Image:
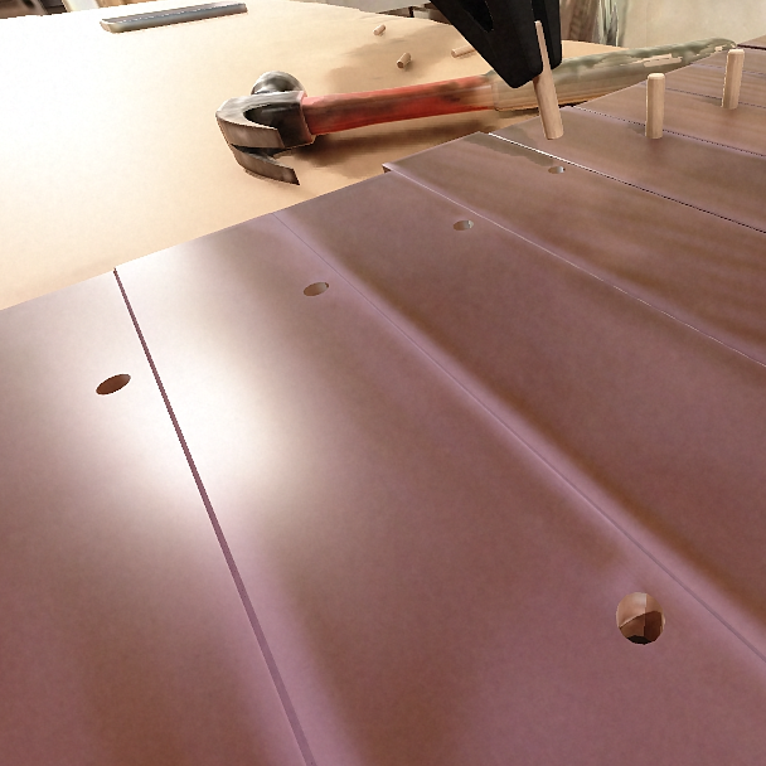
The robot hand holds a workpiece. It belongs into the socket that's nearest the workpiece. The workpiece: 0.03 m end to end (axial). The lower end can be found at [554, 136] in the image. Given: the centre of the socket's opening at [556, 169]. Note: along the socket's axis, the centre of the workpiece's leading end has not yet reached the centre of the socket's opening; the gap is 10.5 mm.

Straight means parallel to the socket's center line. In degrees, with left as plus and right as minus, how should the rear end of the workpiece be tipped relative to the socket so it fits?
-7°
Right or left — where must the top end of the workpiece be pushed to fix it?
It must be pushed to the right.
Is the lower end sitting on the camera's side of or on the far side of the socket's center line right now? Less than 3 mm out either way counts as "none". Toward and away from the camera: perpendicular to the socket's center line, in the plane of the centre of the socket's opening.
none
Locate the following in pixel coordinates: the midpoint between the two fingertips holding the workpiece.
[537, 77]
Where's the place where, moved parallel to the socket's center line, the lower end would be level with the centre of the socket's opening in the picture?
[557, 170]
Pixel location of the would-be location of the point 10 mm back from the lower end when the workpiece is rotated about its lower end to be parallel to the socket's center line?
[552, 101]
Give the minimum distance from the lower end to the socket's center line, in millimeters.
0.8
